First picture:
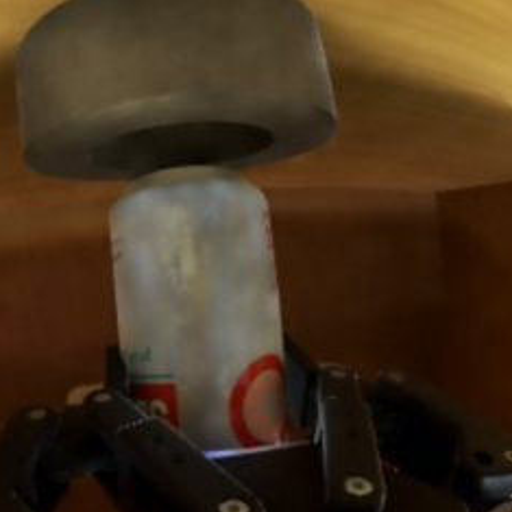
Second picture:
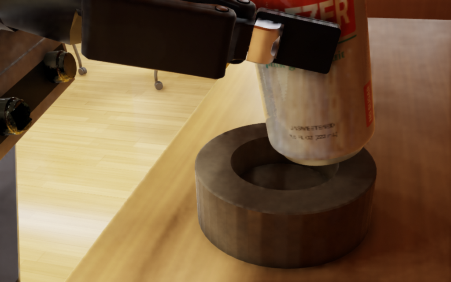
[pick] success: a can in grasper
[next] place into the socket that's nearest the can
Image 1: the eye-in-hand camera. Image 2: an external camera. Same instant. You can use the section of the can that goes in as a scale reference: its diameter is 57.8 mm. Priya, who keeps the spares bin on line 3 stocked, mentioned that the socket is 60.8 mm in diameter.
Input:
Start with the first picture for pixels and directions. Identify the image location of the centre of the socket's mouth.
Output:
(181, 149)

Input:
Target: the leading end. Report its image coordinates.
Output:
(185, 188)

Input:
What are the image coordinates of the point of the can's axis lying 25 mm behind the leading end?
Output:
(192, 253)

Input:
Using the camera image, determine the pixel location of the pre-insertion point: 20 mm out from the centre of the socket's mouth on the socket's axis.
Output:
(189, 208)

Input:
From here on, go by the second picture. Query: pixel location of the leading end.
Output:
(322, 143)

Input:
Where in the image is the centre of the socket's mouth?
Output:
(284, 160)

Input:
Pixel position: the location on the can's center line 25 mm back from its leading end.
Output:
(317, 103)

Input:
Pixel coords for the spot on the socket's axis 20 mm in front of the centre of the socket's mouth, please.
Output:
(285, 128)

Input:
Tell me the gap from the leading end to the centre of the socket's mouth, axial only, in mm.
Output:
9.9

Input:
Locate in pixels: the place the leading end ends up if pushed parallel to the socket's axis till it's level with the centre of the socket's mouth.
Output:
(321, 159)

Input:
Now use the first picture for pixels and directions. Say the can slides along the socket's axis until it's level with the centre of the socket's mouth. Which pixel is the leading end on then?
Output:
(182, 162)

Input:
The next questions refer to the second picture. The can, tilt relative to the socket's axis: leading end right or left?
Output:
Right

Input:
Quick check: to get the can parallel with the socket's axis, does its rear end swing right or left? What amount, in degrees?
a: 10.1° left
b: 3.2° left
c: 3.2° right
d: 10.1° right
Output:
d

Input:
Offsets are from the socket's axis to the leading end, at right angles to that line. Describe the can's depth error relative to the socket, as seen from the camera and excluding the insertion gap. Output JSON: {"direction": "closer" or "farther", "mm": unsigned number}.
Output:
{"direction": "farther", "mm": 3.9}

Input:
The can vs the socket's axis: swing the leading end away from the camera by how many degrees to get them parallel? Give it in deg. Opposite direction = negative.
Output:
-2.3

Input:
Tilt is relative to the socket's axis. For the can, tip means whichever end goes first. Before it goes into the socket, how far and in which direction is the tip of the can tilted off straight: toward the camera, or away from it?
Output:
2.3° away from the camera

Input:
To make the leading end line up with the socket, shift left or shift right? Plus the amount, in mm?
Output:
20.8 mm left

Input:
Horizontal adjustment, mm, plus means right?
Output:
-20.8 mm

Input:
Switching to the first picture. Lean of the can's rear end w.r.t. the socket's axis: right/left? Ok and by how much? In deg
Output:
0.2° left
